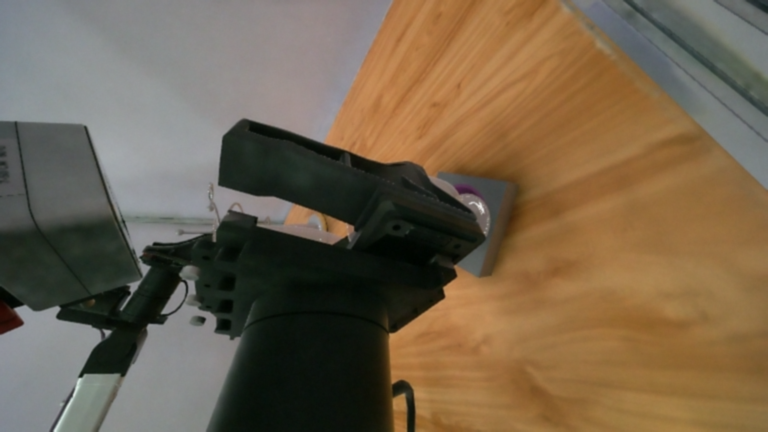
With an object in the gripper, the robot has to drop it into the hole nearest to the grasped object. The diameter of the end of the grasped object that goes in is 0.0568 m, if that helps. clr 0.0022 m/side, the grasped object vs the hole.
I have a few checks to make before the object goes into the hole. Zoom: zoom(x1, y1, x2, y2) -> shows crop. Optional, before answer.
zoom(410, 140, 560, 290)
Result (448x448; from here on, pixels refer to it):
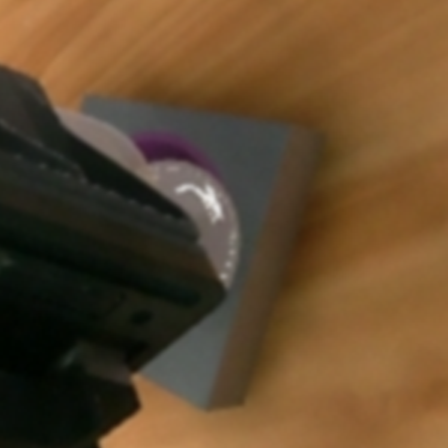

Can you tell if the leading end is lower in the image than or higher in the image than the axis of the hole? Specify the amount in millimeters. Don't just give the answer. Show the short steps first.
Leading end at [163, 245], hole at [140, 226]
Gap along the axis ≈ 3.0 mm
Pushed straight in, it lands at [168, 245]
Its miss has a component of 16.8 px down in the image
Scale that way ≈ 2.89 px/mm
Offset = 16.8 / 2.89 = 5.8 mm
Final answer: 5.8 mm lower

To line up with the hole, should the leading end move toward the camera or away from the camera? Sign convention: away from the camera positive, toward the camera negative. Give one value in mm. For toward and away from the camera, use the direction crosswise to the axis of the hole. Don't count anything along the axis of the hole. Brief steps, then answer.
Leading end at [163, 245], hole at [140, 226]
Gap along the axis ≈ 3.0 mm
Pushed straight in, it lands at [168, 245]
Its miss has a component of 30.1 px toward the camera
Scale that way ≈ 2.45 px/mm
Offset = 30.1 / 2.45 = 12.3 mm
Final answer: 12.3

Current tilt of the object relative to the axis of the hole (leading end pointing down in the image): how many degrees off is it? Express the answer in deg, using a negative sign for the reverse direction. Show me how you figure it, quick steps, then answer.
Leading end at [163, 245]
10 mm back along its center line: [143, 242]
If it were straight, that would be at [144, 244]
The difference has a component of 1.6 px up in the image
At about 3.05 px/mm, that's 1.6 / 3.05 = 0.5 mm
Its back end leans asin(0.5 / 10) = 3° that way, so its leading end points down in the image
Final answer: 3
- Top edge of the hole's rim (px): [147, 140]
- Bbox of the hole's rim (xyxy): [75, 140, 220, 313]
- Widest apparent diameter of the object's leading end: 168 px
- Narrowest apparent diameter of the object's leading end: 141 px
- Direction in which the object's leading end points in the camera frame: [0.84, 0.11, 0.54]
